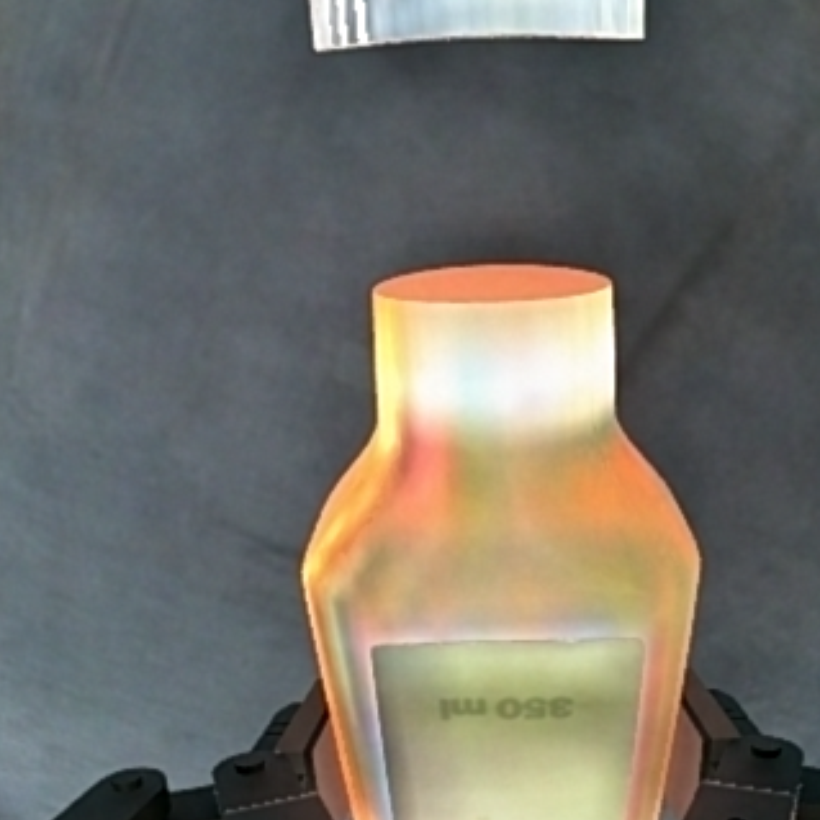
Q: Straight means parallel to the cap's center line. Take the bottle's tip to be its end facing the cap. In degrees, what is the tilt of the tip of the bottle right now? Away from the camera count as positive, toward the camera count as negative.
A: +9°
